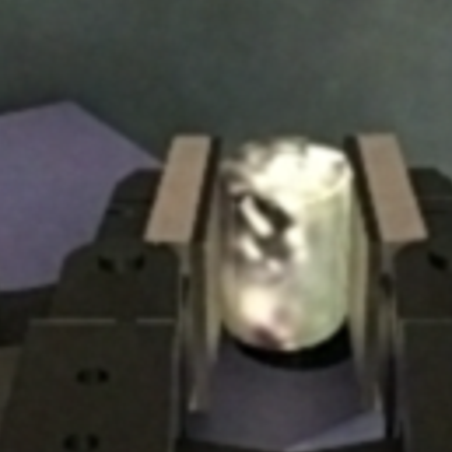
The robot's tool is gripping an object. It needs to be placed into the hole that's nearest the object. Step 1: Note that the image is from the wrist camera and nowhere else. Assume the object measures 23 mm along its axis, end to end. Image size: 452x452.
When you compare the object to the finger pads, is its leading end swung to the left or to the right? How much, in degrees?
Left, 0.5 degrees
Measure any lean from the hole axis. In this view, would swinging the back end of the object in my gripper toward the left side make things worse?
Yes
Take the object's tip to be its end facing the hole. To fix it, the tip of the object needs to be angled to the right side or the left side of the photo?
It needs to be angled to the left side.
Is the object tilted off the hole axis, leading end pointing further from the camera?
Yes
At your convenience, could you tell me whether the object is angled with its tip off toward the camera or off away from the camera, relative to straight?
Away
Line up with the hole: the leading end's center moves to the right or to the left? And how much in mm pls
Right, 2.1 mm
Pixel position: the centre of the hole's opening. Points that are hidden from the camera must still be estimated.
(297, 331)
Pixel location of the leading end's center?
(283, 311)
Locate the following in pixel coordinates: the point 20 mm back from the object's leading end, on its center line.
(285, 187)
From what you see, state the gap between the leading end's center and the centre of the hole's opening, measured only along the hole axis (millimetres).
3.8 mm
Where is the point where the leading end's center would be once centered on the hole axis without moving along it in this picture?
(299, 308)
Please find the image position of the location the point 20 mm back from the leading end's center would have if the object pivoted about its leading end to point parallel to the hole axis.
(296, 181)
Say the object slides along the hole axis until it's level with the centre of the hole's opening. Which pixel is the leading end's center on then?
(281, 334)
